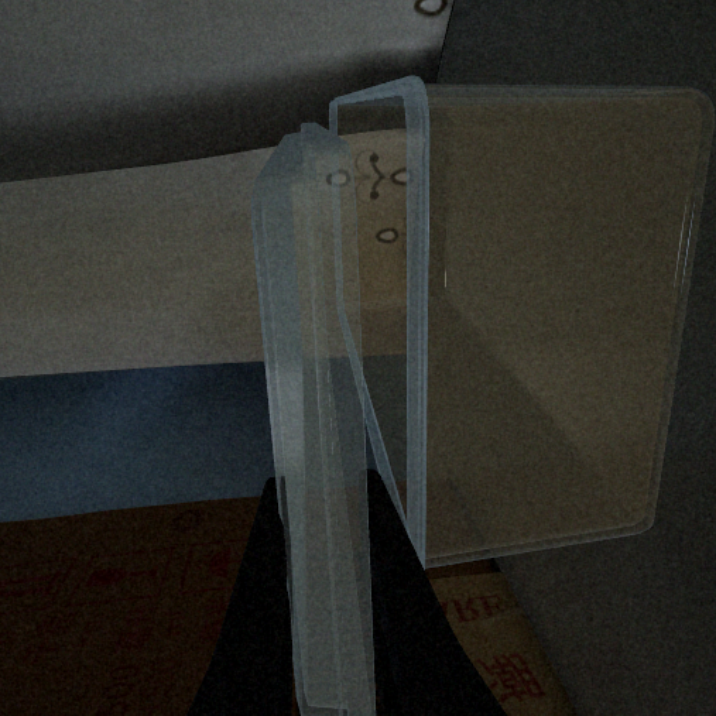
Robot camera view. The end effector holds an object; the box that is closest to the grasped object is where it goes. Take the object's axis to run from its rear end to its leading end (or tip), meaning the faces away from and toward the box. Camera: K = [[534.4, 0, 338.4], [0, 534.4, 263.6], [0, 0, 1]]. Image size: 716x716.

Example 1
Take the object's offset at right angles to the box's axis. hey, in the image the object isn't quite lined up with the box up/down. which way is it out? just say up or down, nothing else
down

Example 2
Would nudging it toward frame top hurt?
No

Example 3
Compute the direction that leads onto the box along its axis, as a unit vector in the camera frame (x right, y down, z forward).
[0.99, -0.06, 0.08]

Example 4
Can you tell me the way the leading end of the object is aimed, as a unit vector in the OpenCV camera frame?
[1.00, -0.07, 0.05]

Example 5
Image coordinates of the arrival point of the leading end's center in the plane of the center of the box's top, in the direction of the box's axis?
[363, 309]

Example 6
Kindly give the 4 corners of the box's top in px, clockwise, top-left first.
[328, 100], [409, 78], [409, 592], [337, 311]

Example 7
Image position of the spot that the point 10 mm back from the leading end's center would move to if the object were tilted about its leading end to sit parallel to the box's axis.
[300, 313]

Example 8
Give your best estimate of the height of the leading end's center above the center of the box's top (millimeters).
9

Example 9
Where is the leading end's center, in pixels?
[333, 311]

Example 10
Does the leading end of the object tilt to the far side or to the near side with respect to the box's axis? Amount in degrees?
2° to the near side

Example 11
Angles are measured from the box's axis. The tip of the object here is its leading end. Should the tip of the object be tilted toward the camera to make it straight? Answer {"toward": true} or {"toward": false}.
{"toward": false}

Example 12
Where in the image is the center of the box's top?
[354, 256]

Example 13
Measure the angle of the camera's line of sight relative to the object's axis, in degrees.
88

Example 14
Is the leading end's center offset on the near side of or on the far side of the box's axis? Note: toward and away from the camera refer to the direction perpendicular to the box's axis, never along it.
Near side

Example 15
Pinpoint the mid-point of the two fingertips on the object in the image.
[323, 487]

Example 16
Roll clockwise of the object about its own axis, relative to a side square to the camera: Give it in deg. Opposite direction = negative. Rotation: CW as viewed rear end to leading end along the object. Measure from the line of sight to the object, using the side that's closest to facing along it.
21

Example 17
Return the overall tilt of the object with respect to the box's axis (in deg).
2
